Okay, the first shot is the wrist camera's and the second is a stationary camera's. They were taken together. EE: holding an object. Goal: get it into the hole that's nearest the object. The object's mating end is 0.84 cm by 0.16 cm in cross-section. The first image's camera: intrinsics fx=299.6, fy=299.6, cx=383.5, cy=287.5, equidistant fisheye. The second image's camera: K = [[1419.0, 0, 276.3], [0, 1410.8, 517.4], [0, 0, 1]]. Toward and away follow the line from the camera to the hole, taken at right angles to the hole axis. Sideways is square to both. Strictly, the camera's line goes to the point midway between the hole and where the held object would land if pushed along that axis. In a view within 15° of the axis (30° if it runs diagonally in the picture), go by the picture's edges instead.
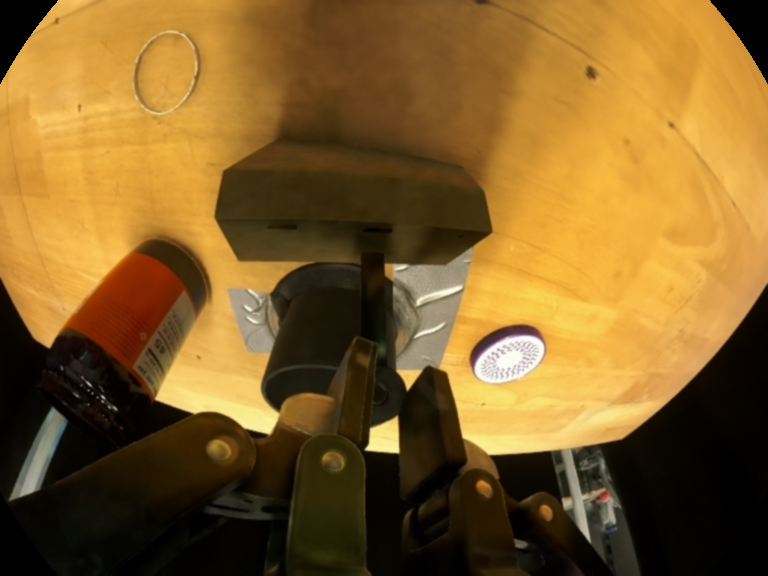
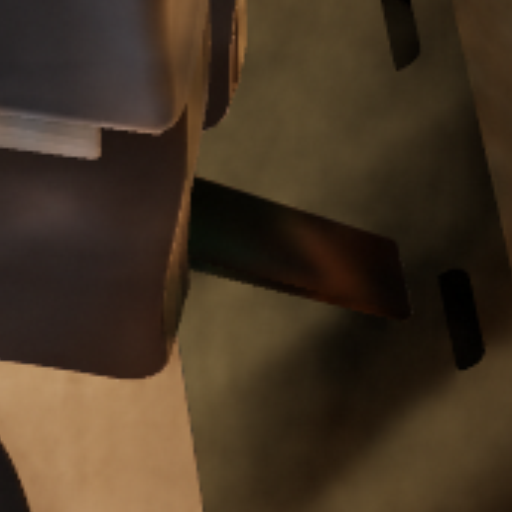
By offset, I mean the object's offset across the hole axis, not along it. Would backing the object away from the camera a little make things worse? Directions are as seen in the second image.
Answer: Yes

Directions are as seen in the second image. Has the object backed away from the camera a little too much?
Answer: Yes

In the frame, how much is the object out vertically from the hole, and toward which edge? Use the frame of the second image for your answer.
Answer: 1 mm, toward the top edge

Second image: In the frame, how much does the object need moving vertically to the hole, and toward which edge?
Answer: 1 mm, toward the bottom edge

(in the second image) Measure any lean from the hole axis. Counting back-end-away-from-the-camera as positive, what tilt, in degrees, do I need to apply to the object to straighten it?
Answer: -5 degrees

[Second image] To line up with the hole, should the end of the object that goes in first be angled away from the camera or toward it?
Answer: away

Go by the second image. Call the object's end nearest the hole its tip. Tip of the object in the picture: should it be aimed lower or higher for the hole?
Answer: lower
